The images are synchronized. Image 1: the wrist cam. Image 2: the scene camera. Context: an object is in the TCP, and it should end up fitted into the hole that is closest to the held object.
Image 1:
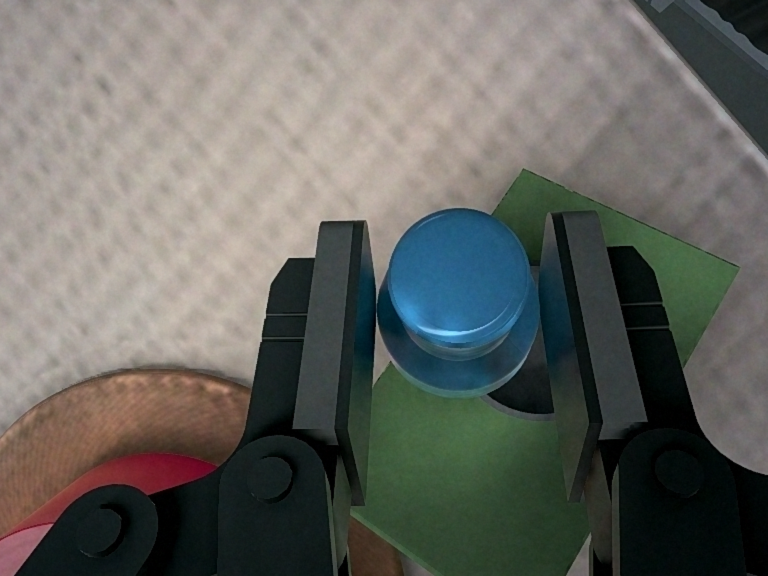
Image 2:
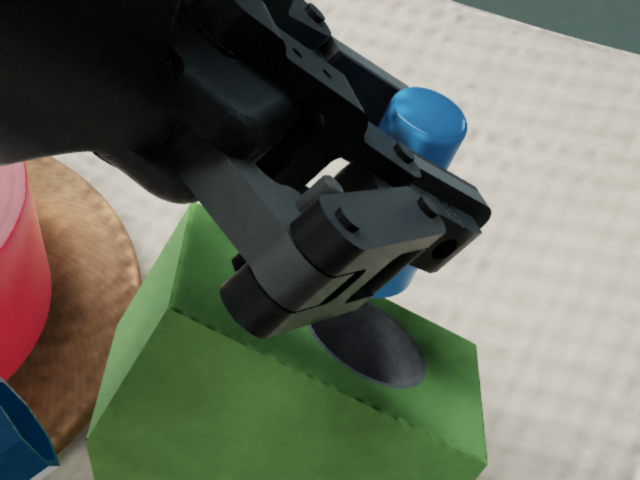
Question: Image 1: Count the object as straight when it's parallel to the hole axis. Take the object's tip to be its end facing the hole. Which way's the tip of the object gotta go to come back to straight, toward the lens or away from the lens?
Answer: Toward
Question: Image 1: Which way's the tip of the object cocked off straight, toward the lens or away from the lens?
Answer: Away
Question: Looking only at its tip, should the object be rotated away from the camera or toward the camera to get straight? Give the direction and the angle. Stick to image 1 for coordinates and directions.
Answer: Toward the camera, 15°
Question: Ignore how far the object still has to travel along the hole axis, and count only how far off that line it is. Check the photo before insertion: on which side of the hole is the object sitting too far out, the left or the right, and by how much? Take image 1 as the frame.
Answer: The left, 15.5 mm
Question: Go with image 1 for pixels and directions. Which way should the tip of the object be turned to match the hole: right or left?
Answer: Right
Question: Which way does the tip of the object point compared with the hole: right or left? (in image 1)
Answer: Left
